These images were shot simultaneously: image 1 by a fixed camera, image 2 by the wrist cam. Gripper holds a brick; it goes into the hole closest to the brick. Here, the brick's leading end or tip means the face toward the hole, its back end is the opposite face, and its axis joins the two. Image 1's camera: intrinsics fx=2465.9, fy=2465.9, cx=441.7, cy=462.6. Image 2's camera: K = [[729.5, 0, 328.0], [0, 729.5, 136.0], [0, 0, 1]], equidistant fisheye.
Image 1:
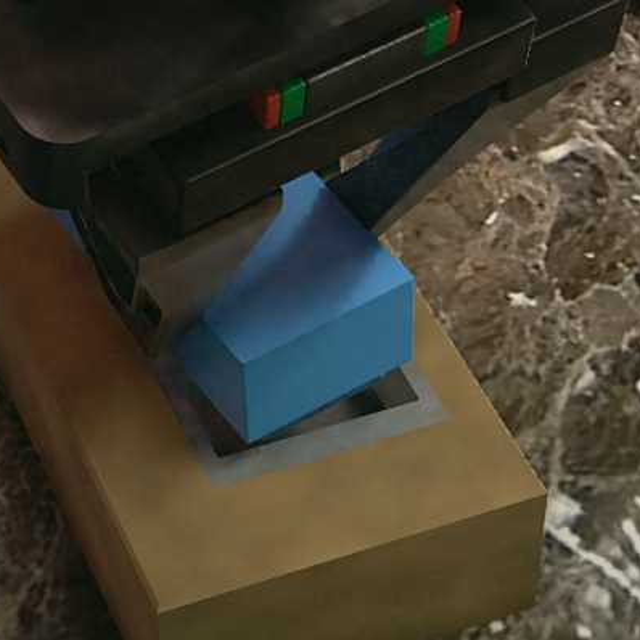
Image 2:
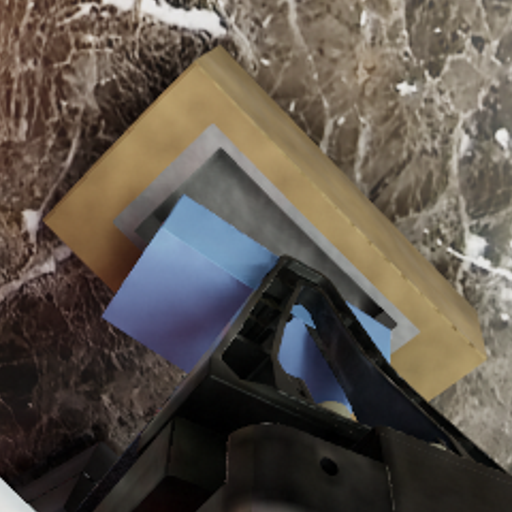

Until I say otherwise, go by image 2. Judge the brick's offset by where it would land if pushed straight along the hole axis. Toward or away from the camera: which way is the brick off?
Away from the camera
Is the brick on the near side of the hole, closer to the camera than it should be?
No
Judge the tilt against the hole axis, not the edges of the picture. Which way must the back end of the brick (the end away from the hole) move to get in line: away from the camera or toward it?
Toward it
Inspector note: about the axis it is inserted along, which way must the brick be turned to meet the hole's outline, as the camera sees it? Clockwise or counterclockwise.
clockwise
